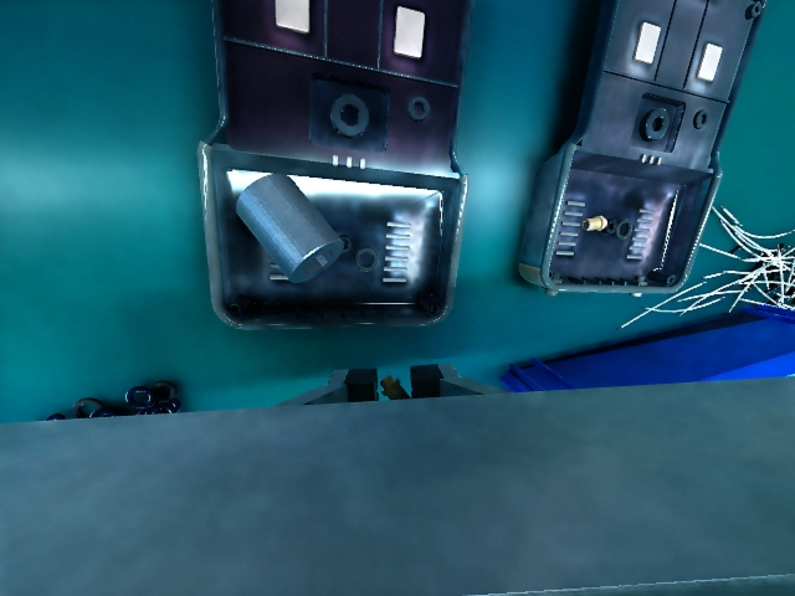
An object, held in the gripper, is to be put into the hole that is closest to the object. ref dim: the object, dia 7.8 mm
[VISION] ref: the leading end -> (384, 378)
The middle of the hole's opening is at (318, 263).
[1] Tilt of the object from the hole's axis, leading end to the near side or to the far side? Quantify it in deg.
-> 3.3 degrees to the far side
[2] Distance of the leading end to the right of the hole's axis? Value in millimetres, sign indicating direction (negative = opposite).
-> -6.9
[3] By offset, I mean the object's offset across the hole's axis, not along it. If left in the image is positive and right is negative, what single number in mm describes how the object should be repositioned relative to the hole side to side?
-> -6.9 mm
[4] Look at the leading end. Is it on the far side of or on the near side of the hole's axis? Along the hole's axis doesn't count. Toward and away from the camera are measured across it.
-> far side
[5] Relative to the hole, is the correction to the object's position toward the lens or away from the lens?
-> Toward the lens
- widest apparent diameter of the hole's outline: 37 px
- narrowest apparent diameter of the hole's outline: 12 px
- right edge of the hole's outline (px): (333, 252)
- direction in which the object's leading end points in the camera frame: [-0.64, -0.76, 0.13]
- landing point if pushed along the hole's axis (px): (307, 281)
